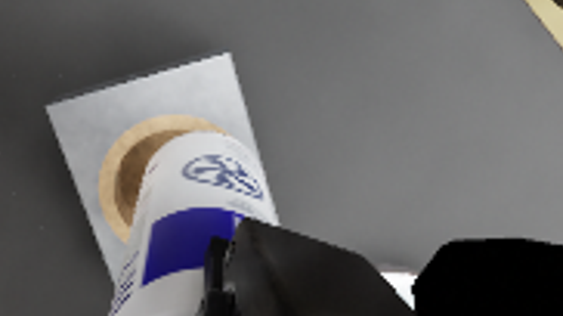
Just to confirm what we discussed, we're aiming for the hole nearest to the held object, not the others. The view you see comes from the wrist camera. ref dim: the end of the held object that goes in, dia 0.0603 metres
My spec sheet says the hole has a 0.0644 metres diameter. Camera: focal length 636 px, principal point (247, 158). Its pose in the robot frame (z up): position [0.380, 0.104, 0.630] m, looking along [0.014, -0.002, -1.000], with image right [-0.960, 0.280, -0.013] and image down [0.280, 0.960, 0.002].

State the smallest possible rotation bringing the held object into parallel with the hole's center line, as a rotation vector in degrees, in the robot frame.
[1, 0, 0]

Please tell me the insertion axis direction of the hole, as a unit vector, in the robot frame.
[-0.01, -0.30, -0.95]

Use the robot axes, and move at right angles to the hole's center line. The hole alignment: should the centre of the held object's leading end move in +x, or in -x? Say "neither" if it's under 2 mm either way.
+x

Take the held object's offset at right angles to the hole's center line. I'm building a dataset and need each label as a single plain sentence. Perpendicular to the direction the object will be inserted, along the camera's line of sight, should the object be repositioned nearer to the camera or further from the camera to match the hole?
It should be repositioned further from the camera.

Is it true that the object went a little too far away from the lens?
No

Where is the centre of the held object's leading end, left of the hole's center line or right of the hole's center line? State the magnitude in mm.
13.1 mm right

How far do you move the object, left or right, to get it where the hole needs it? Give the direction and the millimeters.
13.1 mm left
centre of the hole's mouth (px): (177, 191)
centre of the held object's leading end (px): (204, 186)
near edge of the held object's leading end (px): (208, 130)
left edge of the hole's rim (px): (113, 186)
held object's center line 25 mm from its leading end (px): (204, 205)
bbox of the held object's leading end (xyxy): [145, 130, 261, 238]
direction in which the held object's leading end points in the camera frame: [-0.07, -0.32, 0.95]
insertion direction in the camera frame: [-0.06, -0.30, 0.95]
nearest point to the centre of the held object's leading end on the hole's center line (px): (177, 193)
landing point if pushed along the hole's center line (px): (204, 183)
